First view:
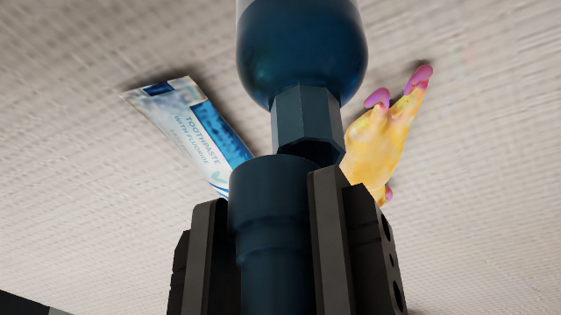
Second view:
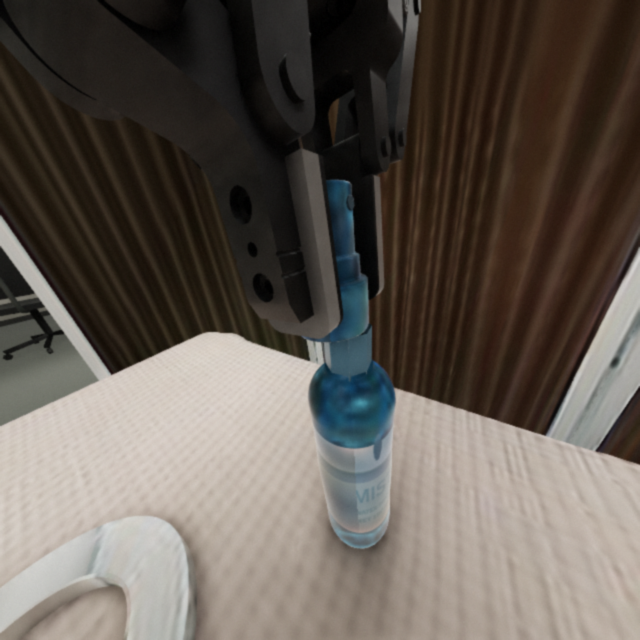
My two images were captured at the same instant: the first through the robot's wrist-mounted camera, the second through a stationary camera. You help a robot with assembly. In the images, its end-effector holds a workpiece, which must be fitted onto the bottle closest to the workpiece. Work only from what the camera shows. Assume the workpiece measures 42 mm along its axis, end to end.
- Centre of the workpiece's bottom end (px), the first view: [277, 178]
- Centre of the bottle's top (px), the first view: [309, 157]
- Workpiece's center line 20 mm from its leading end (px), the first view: [281, 249]
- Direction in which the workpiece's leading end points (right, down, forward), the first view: [-0.06, -0.83, 0.56]
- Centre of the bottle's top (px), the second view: [346, 325]
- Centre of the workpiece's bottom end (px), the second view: [332, 326]
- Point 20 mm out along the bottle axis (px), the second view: [343, 274]
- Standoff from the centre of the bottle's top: 3.8 mm
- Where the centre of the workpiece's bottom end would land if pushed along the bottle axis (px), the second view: [333, 336]
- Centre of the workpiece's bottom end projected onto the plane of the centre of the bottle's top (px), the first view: [276, 165]

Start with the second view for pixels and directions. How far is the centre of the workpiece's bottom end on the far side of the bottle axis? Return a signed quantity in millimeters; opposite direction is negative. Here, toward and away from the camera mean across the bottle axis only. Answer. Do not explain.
-7.4

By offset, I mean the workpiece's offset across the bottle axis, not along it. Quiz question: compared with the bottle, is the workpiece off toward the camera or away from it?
Toward it

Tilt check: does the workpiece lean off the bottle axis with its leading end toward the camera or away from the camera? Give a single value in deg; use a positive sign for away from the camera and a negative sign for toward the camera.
-1.1

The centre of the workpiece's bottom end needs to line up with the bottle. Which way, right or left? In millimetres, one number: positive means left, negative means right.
-5.2

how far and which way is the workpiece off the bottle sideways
5.2 mm left

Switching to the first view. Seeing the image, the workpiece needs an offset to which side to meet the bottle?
The right

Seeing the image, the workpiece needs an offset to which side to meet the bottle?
The right
